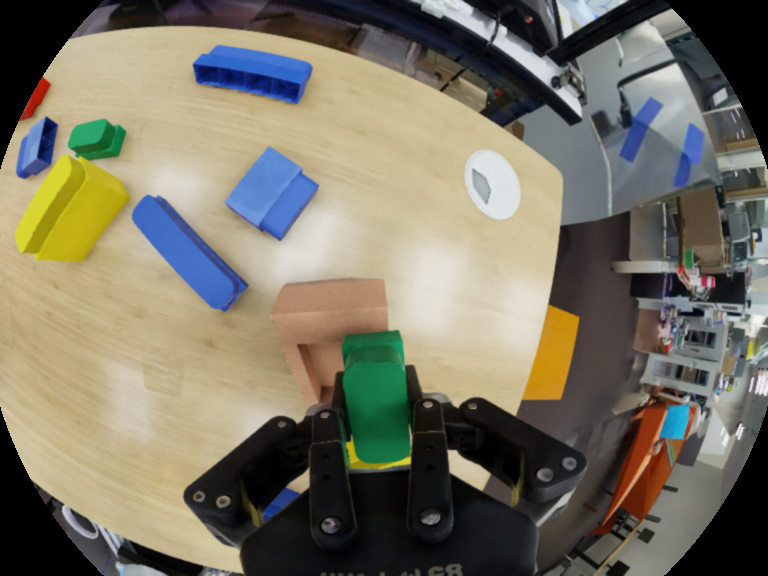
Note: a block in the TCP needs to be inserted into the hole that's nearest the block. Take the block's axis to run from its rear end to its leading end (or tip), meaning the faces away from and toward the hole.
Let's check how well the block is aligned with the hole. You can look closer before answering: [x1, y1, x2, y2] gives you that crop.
[250, 220, 500, 470]
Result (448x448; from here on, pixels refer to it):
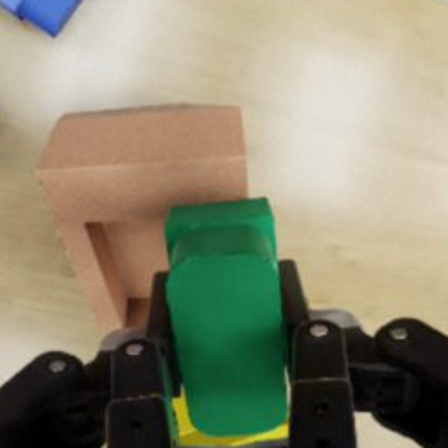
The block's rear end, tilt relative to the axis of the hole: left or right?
left
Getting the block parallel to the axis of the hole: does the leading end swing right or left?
left
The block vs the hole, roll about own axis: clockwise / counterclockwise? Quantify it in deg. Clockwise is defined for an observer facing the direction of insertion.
counterclockwise, 1°
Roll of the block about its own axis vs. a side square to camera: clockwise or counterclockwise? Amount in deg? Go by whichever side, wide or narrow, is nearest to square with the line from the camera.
counterclockwise, 4°
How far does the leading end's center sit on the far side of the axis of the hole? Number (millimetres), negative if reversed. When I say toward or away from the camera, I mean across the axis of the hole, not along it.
-15.8
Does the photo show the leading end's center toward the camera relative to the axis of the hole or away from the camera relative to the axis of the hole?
toward
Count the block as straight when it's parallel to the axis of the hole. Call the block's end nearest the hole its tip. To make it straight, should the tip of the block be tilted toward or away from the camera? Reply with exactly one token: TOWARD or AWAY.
TOWARD
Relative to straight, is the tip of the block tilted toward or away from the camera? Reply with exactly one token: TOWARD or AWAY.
AWAY
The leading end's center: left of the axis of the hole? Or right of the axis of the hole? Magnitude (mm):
right, 28.4 mm
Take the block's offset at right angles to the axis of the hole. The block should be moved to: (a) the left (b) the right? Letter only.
a
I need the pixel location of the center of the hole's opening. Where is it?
(148, 281)
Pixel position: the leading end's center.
(228, 290)
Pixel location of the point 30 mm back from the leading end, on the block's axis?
(230, 338)
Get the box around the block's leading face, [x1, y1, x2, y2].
[169, 196, 280, 369]
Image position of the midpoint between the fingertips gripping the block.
(228, 293)
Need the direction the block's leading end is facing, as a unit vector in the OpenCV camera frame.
[-0.04, -0.13, 0.99]
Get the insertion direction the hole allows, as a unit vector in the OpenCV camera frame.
[-0.06, -0.54, 0.84]
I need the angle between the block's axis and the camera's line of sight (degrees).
27°
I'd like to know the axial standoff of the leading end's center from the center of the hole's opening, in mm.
15.5 mm
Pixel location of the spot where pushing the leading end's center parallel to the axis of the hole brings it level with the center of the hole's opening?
(226, 256)
